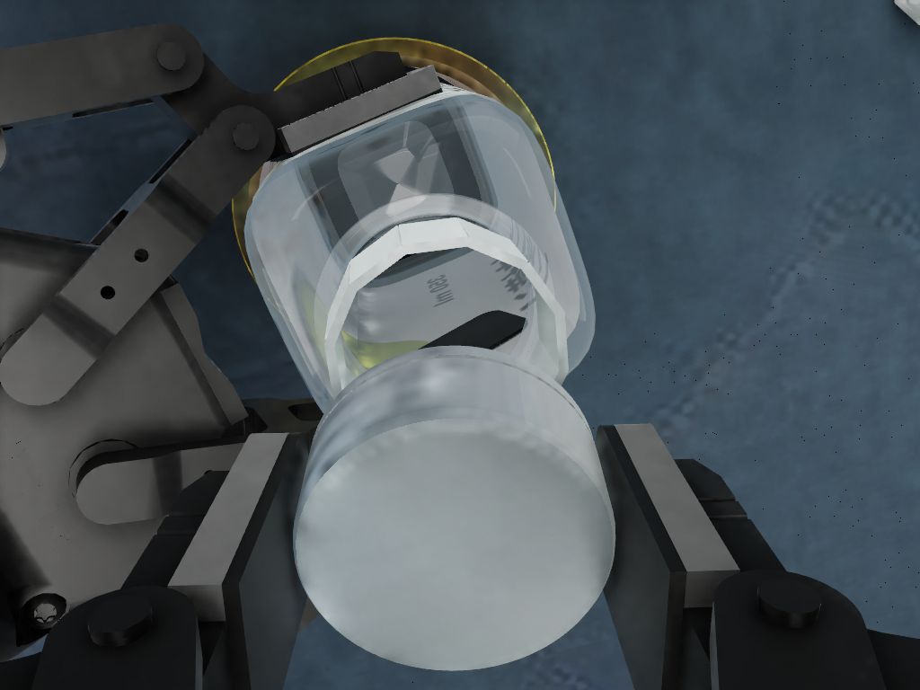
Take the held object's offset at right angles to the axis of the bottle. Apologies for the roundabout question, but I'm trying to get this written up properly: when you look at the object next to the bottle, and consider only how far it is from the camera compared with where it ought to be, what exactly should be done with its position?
Move it closer to the camera
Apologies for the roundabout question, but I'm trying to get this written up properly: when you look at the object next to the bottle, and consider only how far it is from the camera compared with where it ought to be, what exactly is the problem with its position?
It's too far from the camera
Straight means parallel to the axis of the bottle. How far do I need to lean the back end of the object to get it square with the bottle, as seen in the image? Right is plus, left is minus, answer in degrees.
7°
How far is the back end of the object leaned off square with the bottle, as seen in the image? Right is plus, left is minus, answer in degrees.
-7°
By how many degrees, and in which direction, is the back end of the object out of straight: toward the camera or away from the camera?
5°, away from the camera
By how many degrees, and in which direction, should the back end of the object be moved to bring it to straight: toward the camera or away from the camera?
5°, toward the camera
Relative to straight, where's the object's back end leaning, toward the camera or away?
It's leaning away from the camera.
